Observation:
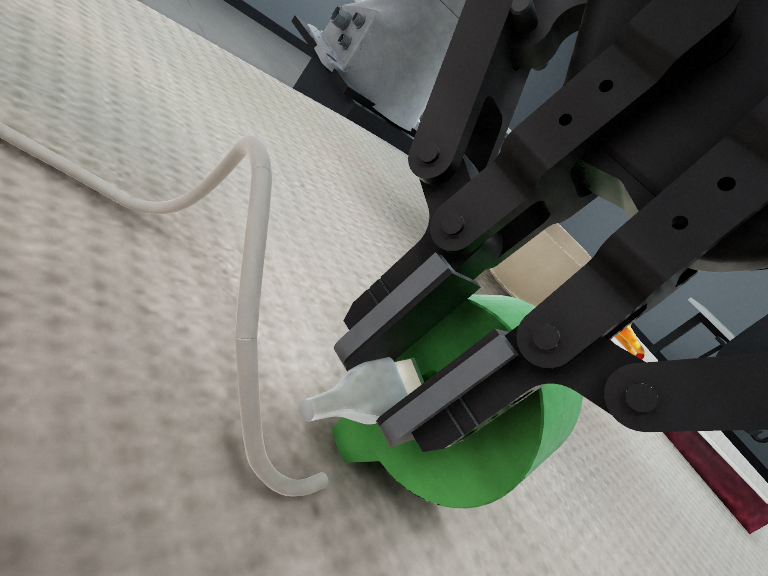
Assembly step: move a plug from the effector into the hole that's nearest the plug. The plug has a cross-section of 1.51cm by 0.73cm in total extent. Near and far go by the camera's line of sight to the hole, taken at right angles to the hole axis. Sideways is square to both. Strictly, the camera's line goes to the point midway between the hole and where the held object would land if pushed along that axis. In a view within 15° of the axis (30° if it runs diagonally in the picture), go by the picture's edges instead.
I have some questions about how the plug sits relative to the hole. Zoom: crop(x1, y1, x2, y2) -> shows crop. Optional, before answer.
crop(270, 260, 490, 480)
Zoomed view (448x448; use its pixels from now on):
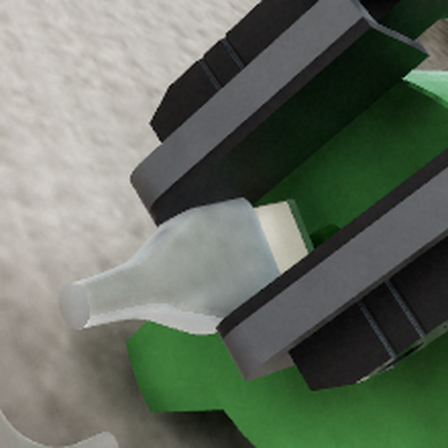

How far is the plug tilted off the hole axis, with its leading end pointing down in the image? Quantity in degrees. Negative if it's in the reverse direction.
-1

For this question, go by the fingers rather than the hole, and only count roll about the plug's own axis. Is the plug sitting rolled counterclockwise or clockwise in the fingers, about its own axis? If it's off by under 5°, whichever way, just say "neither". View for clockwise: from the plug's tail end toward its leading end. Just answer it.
clockwise

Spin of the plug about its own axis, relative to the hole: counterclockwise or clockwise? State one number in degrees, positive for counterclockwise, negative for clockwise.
-1

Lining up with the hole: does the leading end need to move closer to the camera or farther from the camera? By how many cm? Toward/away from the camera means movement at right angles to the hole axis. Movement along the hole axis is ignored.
0.25 cm closer

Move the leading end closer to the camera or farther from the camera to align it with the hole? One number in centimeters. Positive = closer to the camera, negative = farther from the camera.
0.25

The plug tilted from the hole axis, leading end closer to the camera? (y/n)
yes

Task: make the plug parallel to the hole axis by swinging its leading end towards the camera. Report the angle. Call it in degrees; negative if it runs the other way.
-2

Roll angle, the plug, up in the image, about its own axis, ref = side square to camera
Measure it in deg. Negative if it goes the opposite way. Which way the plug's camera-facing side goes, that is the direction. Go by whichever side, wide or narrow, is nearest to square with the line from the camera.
8
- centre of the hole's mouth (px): [339, 282]
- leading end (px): [302, 241]
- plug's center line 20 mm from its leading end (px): [215, 266]
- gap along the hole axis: 0.21 cm
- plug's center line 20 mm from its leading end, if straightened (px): [218, 263]
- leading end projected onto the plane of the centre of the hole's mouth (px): [310, 239]
